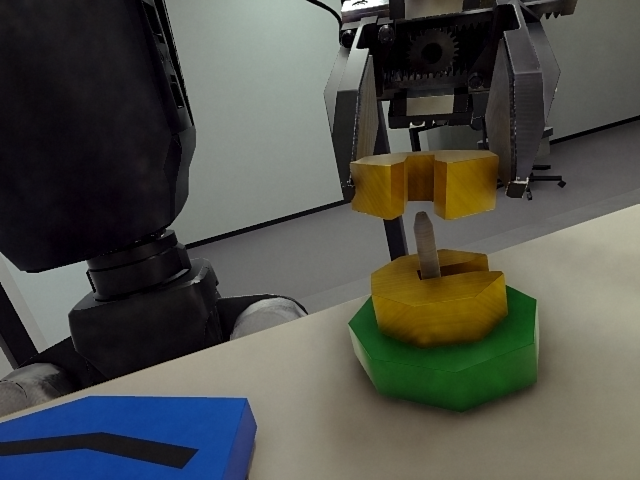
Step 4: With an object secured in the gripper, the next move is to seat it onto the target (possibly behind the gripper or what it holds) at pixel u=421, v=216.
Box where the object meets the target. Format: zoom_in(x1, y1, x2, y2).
zoom_in(310, 80, 540, 310)
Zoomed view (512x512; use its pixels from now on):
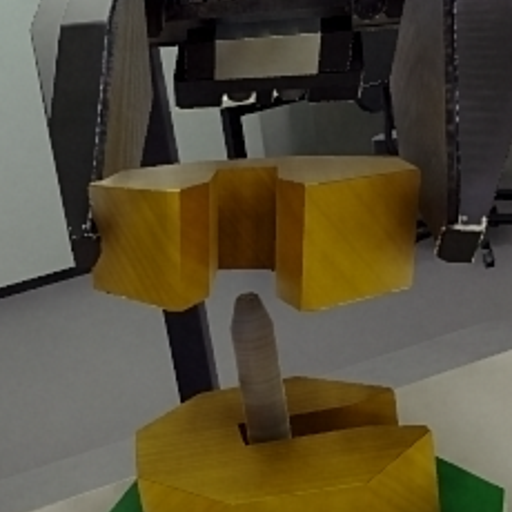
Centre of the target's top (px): [247, 302]
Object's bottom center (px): [245, 275]
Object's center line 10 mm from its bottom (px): [246, 195]
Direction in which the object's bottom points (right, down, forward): [0.07, 0.95, 0.30]
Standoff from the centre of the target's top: 3.6 mm
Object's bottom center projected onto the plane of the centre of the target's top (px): [249, 302]
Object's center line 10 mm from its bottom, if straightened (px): [232, 197]

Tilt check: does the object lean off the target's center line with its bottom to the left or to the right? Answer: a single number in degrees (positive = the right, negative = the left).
-9

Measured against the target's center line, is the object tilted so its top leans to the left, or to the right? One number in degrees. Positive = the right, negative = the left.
9
